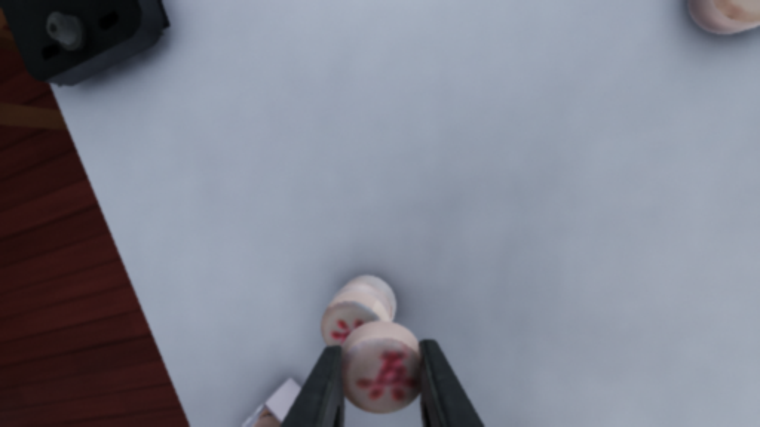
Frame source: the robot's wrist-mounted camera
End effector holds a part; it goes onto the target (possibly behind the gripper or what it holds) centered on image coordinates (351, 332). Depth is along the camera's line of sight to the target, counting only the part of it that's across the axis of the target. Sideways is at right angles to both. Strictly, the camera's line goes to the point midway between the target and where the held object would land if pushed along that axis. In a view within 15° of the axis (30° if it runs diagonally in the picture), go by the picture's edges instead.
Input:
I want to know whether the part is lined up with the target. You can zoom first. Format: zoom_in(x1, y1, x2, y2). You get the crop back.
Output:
zoom_in(260, 157, 530, 427)
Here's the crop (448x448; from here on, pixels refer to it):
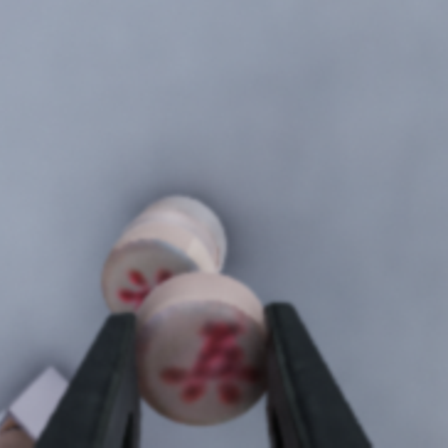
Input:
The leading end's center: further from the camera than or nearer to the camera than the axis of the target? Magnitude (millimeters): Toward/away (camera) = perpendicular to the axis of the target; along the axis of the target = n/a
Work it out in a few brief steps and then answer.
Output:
Leading end at (201, 330), target at (152, 291)
Gap along the axis ≈ 15.2 mm
Pushed straight on, it lands at (214, 287)
Its miss has a component of 29.0 px nearer to the camera
Scale that way ≈ 3.95 px/mm
Offset = 29.0 / 3.95 = 7.3 mm
Answer: Nearer, 7.3 mm
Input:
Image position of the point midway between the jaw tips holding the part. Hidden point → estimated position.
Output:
(201, 327)
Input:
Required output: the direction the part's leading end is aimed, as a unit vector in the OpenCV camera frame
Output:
[0.00, -0.18, 0.98]
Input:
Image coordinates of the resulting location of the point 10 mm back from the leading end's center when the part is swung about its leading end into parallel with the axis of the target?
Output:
(190, 365)
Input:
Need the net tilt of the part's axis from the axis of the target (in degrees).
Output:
11°
